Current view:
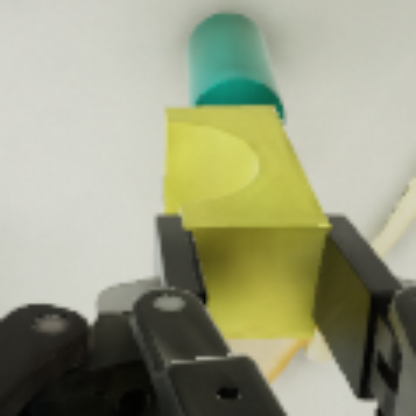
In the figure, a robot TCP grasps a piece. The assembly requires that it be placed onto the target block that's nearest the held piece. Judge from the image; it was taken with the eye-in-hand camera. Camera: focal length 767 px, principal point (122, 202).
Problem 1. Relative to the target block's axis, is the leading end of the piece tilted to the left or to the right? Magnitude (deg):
4.0 degrees left

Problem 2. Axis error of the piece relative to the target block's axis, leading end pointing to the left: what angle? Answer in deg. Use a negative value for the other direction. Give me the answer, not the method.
4.0
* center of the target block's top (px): (237, 123)

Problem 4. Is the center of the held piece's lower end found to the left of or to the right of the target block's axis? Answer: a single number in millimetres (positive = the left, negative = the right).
7

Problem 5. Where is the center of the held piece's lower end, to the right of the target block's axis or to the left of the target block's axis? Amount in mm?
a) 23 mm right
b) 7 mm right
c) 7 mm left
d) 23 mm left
c
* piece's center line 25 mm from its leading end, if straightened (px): (221, 202)
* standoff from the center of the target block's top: 19 mm
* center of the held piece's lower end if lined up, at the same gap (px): (242, 154)
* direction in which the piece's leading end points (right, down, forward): [-0.02, -0.51, 0.86]
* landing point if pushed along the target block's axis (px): (212, 124)
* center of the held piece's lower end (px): (216, 154)

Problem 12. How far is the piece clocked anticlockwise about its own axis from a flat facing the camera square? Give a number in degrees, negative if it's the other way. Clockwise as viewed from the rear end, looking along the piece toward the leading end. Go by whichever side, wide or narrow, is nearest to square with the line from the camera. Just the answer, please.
-16.8
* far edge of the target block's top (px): (243, 164)
